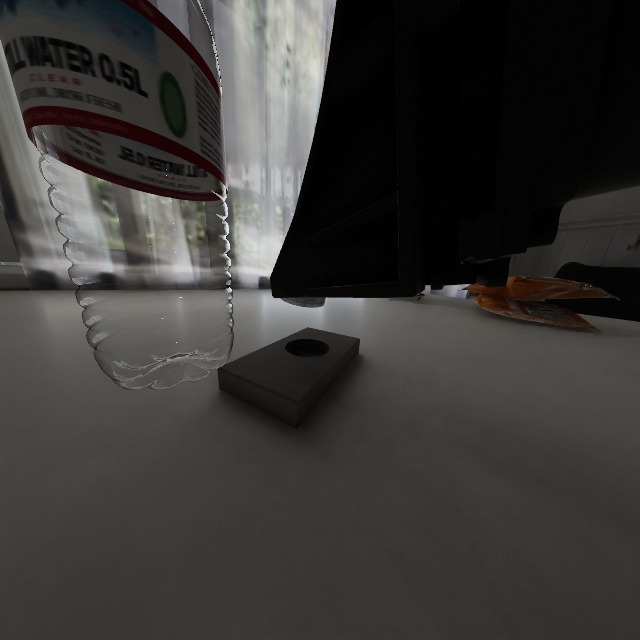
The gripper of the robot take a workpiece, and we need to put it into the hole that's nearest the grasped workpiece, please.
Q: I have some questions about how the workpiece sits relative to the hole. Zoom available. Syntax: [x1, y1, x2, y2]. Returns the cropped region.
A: [220, 260, 340, 380]
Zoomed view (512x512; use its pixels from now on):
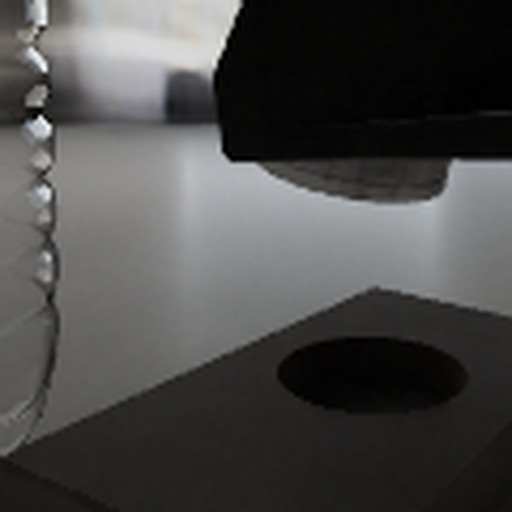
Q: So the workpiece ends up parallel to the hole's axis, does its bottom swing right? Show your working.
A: Bottom at (351, 168)
10 mm back along its center line: (362, 101)
If it were straight, that would be at (353, 99)
The difference has a component of 9.4 px right
At about 7.04 px/mm, that's 9.4 / 7.04 = 1.3 mm
Its back end leans asin(1.3 / 10) = 7° that way, so its bottom points left
So: Yes
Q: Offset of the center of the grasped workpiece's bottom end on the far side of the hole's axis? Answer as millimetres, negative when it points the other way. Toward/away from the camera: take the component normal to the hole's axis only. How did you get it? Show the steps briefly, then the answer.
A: Bottom at (351, 168), hole at (373, 370)
Gap along the axis ≈ 31.7 mm
Pushed straight in, it lands at (344, 368)
Its miss has a component of 1.2 px away from the camera
Scale that way ≈ 2.56 px/mm
Offset = 1.2 / 2.56 = 0.5 mm
So: 0.5
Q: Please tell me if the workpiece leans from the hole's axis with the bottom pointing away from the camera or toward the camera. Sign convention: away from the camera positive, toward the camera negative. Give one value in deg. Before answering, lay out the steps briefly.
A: If it were straight, the workpiece would be seen about 81° from end-on
It's seen about 73° from end-on
Its back end leans 81 - 73 = 8° toward the camera, so its bottom points away from the camera
So: 8
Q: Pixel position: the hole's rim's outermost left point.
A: (277, 368)
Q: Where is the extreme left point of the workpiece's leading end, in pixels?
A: (253, 151)
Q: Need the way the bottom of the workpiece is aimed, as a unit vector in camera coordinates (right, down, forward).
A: [-0.20, 0.91, 0.37]
